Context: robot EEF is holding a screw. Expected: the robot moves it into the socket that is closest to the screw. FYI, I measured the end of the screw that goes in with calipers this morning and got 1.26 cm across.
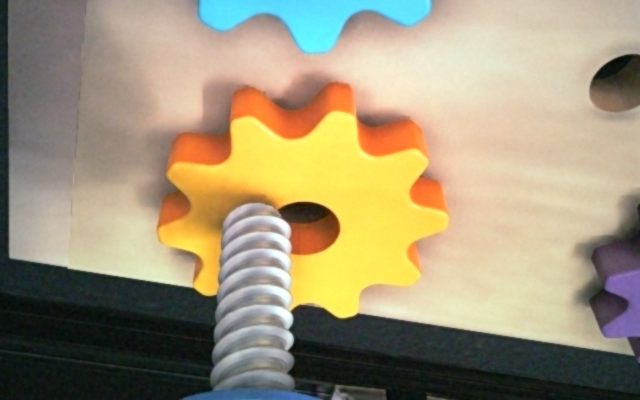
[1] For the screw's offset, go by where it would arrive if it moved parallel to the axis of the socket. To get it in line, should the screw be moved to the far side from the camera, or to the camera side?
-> To the far side from the camera, 2.7 mm.
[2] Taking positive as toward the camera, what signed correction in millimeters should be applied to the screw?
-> -2.7 mm
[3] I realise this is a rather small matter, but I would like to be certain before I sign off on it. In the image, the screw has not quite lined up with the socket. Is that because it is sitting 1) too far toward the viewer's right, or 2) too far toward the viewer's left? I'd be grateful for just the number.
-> 2
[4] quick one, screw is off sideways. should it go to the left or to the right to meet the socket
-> to the right
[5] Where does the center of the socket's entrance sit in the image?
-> (303, 229)
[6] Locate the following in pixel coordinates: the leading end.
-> (253, 224)
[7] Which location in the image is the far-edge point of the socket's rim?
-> (302, 255)
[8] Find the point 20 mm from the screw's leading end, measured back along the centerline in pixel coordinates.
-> (250, 310)
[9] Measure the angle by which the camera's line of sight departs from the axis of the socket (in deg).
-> 43
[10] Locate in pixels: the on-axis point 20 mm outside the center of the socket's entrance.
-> (305, 312)
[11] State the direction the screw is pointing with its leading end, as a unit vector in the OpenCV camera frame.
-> [-0.05, -0.65, 0.76]
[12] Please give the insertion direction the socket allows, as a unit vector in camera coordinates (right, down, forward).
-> [-0.03, -0.65, 0.76]
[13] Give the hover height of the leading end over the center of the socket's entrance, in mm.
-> 1.8
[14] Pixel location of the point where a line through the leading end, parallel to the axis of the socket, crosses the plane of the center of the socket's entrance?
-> (253, 218)
